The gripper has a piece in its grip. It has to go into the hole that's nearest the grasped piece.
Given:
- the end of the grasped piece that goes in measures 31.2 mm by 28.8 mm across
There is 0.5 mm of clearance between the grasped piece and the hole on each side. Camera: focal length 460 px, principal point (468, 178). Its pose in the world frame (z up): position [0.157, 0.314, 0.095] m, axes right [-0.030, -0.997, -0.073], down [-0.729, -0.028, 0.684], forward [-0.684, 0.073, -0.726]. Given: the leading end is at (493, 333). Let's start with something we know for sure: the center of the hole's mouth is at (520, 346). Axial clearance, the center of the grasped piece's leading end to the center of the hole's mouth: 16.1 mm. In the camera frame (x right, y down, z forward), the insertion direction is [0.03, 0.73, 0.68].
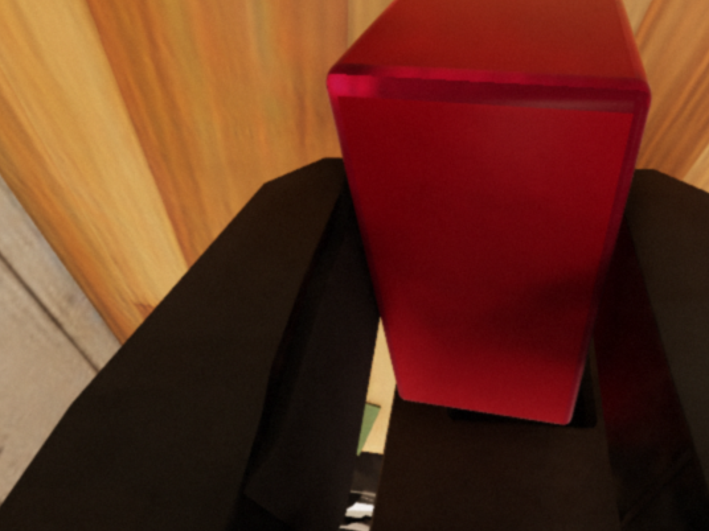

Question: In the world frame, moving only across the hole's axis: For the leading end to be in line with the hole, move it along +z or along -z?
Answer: -z
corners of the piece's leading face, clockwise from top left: (437, 263), (569, 278), (570, 430), (397, 402)
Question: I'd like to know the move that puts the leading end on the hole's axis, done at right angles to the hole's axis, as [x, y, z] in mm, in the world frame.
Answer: [0.0, -5.9, -5.8]
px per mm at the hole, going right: 4.5
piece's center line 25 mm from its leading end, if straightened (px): (494, 252)
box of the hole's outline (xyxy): [446, 282, 598, 428]
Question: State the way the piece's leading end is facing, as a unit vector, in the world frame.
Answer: [-1.00, 0.00, 0.08]
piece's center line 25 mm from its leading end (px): (494, 242)
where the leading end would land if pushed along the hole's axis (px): (492, 371)
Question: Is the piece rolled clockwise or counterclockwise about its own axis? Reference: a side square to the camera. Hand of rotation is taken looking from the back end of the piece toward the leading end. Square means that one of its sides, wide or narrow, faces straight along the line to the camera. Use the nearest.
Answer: clockwise
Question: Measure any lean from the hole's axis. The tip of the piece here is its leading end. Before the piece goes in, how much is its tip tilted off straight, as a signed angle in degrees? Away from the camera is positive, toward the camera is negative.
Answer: -5°
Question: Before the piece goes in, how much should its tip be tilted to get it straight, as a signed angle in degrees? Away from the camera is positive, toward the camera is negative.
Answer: +5°
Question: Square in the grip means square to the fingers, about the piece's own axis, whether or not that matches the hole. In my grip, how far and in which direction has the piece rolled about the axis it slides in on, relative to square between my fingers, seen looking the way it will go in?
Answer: 6° clockwise
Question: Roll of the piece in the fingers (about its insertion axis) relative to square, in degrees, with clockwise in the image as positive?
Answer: 6°
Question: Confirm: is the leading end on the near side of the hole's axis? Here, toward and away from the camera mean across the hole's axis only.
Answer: yes
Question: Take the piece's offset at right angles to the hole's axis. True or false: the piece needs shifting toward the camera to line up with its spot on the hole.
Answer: False
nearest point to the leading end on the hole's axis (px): (524, 308)
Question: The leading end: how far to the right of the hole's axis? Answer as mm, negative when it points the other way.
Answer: -5.7
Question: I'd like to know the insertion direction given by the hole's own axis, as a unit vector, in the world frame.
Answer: [-1.00, 0.00, 0.00]
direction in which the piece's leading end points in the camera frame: [0.02, 0.78, 0.62]
